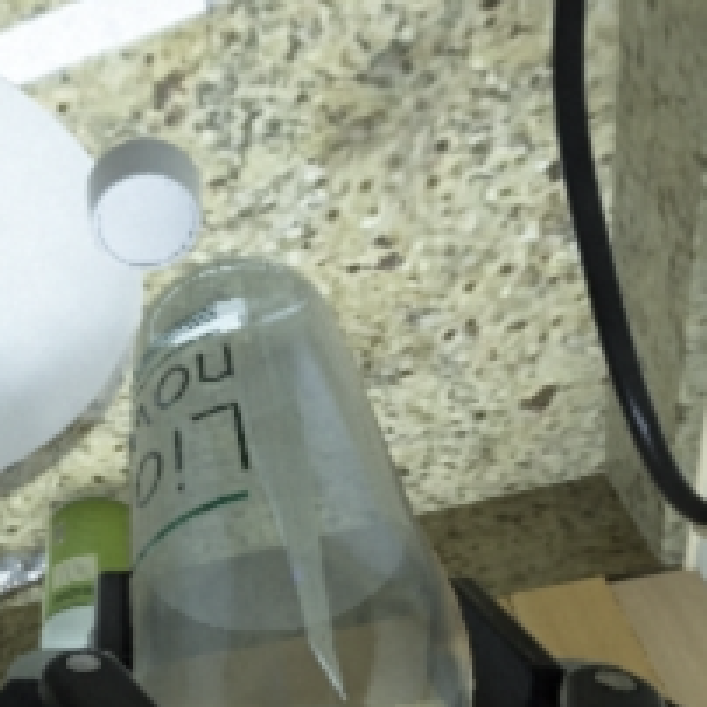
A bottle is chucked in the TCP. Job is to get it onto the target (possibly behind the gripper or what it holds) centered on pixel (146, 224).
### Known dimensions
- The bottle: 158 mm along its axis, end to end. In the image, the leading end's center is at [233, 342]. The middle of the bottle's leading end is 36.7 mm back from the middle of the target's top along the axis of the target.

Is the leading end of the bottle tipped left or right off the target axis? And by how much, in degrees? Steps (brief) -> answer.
Leading end at [233, 342]
50 mm back along its center line: [253, 454]
If it were straight, that would be at [256, 469]
The difference has a component of 1.7 px left
At about 4.3 px/mm, that's 1.7 / 4.3 = 0.4 mm
Its tail end leans asin(0.4 / 50) = 0° that way
Answer: 0 degrees

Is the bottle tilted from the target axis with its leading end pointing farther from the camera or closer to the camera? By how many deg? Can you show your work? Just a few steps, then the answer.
If it were straight, the bottle would be seen about 38° from end-on
It's seen about 32° from end-on
Its tail end leans 38 - 32 = 6° closer to the camera, so its leading end points farther from the camera
Answer: Farther, 6 degrees

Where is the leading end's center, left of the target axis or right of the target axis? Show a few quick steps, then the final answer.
Leading end at [233, 342], target at [146, 224]
Gap along the axis ≈ 36.7 mm
Pushed straight on, it lands at [220, 271]
Its miss has a component of 67.3 px right
Scale that way ≈ 3.3 px/mm
Offset = 67.3 / 3.3 = 20.4 mm
Answer: Right

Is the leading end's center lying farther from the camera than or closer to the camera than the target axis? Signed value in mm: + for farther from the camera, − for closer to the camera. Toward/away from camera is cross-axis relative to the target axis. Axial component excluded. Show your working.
Leading end at [233, 342], target at [146, 224]
Gap along the axis ≈ 36.7 mm
Pushed straight on, it lands at [220, 271]
Its miss has a component of 58.6 px farther from the camera
Scale that way ≈ 2.86 px/mm
Offset = 58.6 / 2.86 = 20.5 mm
Answer: 20.5
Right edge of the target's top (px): [201, 215]
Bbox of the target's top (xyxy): [91, 172, 201, 271]
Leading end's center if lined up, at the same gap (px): [151, 293]
